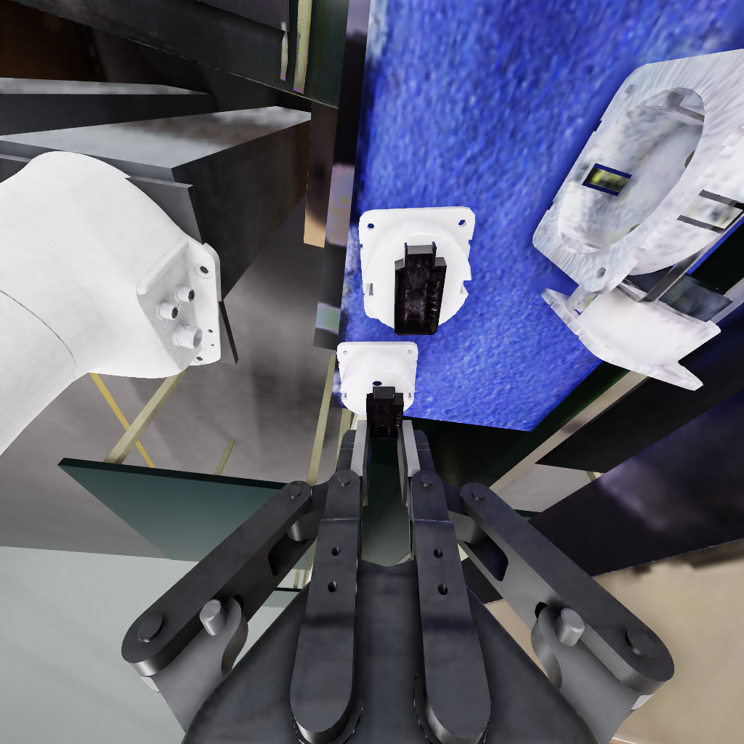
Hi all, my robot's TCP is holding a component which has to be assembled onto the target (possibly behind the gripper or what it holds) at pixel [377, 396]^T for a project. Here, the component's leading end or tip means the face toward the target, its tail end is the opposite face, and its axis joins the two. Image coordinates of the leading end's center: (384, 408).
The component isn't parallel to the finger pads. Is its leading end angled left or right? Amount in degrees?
0 degrees
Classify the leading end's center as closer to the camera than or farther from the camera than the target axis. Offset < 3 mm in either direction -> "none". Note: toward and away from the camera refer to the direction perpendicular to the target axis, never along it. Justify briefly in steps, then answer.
Leading end at (384, 408), target at (377, 396)
Gap along the axis ≈ 12.2 mm
Pushed straight on, it lands at (384, 390)
Its miss has a component of 5.8 px closer to the camera
Scale that way ≈ 1.21 px/mm
Offset = 5.8 / 1.21 = 4.8 mm
Final answer: closer
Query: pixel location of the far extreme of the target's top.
(377, 418)
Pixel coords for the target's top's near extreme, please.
(377, 369)
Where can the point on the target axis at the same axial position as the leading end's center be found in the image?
(377, 414)
